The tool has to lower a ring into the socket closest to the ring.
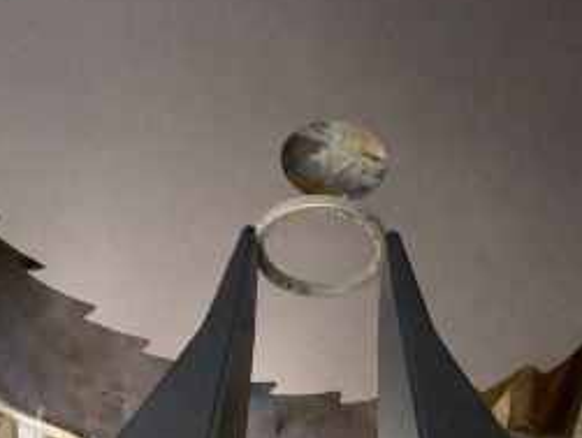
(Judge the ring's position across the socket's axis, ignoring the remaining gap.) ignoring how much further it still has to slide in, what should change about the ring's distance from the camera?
make it farther

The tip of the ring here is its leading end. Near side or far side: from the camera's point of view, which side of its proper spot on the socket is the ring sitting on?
Near side

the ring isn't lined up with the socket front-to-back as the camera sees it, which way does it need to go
back, away from the camera

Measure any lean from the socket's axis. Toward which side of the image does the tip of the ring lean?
Left

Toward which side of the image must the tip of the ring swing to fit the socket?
Right

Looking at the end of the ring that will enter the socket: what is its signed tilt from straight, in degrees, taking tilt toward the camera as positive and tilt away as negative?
-5.0°

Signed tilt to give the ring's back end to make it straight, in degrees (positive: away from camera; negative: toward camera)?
+5.0°
